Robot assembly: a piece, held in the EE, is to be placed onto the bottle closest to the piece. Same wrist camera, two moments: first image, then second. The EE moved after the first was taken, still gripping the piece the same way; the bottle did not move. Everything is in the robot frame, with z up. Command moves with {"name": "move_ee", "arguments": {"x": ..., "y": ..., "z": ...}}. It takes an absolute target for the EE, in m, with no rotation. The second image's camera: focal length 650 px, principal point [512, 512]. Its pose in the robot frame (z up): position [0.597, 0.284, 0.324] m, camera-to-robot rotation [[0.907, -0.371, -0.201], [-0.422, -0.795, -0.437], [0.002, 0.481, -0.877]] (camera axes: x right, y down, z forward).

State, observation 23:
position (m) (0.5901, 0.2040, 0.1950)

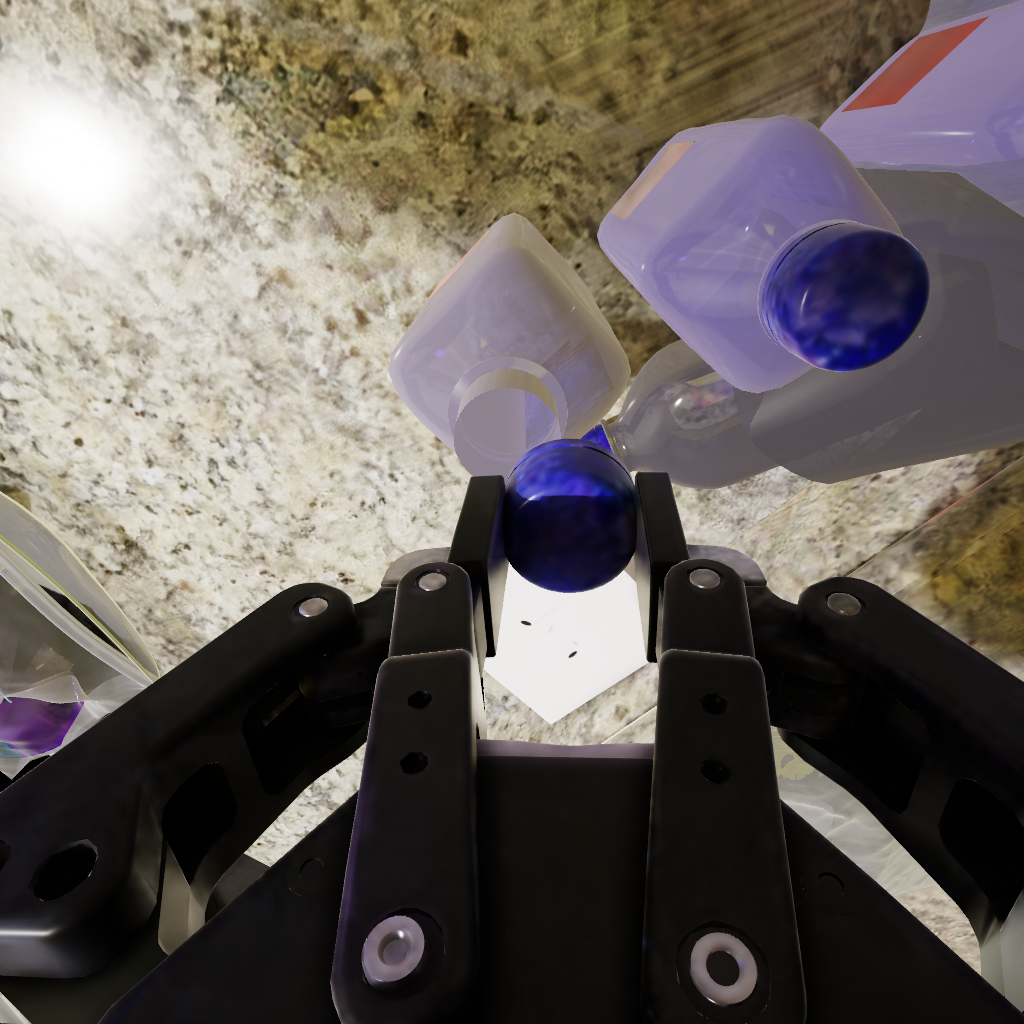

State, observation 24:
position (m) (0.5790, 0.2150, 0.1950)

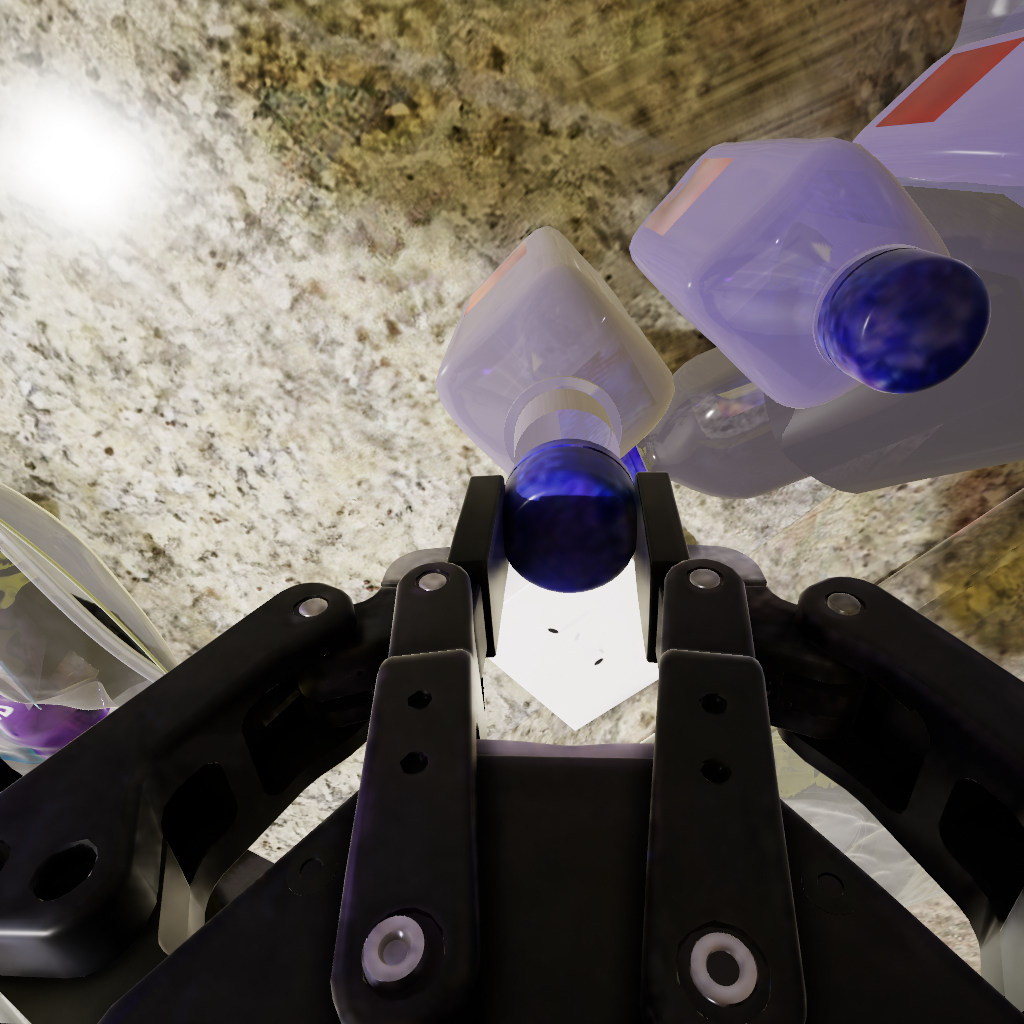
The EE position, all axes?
(0.5790, 0.2150, 0.1950)

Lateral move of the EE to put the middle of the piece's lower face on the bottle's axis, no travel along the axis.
{"name": "move_ee", "arguments": {"x": 0.5813, "y": 0.2195, "z": 0.1950}}

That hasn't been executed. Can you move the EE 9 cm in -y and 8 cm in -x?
{"name": "move_ee", "arguments": {"x": 0.4990, "y": 0.1250, "z": 0.1950}}

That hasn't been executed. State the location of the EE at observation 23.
(0.5901, 0.2040, 0.1950)
